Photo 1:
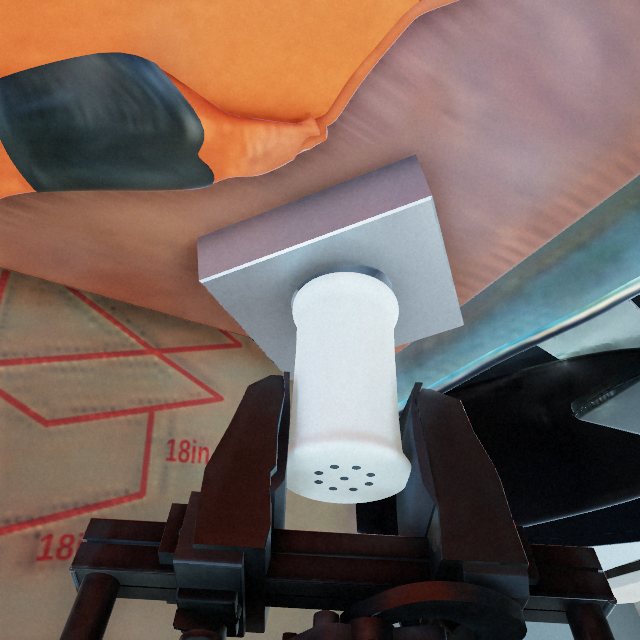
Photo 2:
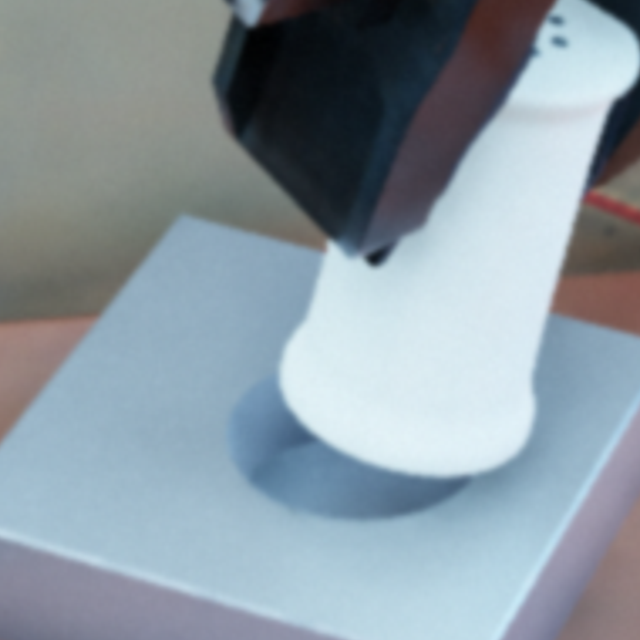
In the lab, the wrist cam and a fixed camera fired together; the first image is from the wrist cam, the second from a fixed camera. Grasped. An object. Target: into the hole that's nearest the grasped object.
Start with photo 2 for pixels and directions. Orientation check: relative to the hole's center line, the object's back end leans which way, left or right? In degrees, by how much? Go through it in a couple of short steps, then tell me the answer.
Leading end at (403, 404)
30 mm back along its center line: (464, 177)
If it were straight, that would be at (411, 184)
The difference has a component of 53.5 px right
At about 9.31 px/mm, that's 53.5 / 9.31 = 5.7 mm
Its back end leans asin(5.7 / 30) = 11° that way, so its leading end points left
Answer: 11 deg right
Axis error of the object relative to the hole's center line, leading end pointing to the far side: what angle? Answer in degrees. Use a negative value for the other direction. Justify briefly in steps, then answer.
If it were straight, the object would be seen about 52° from end-on
It's seen about 58° from end-on
Its back end leans 58 - 52 = 6° to the far side, so its leading end points to the near side
Answer: -6
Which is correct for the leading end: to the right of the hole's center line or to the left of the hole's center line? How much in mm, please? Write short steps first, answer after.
Leading end at (403, 404), hole at (357, 436)
Gap along the axis ≈ 7.7 mm
Pushed straight in, it lands at (401, 457)
Its miss has a component of 45.3 px right
Scale that way ≈ 8.84 px/mm
Offset = 45.3 / 8.84 = 5.1 mm
Answer: 5.1 mm right
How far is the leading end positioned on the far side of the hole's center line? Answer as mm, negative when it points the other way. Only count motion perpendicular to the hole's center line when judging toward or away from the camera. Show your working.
Photo 2: leading end at (403, 404), hole at (357, 436)
Photo 1: leading end at (345, 307), hole at (341, 298)
Let g be the gap along the axis, d the offset away from photo 2's camera, and s the offset to the right in photo 2
s ≈ 5.1 mm
In photo 2 it looks 3.7 mm out along the axis: 0.78 g + 0.63 d = 3.7
In photo 1 it looks 0.4 mm across the axis (right is positive): -0.85 d - 0.52 s = 0.4
Solving: g = 7.6 mm, d = -3.6 mm
Answer: -3.6
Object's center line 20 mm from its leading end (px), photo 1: (345, 367)
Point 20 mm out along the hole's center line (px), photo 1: (355, 357)
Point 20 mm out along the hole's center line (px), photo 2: (360, 295)
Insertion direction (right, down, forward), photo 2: [-0.01, 0.79, 0.61]
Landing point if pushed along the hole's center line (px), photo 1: (340, 285)
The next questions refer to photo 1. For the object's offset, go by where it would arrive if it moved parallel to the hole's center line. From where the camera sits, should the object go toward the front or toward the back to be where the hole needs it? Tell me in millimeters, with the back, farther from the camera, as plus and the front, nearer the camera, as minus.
+6.2 mm
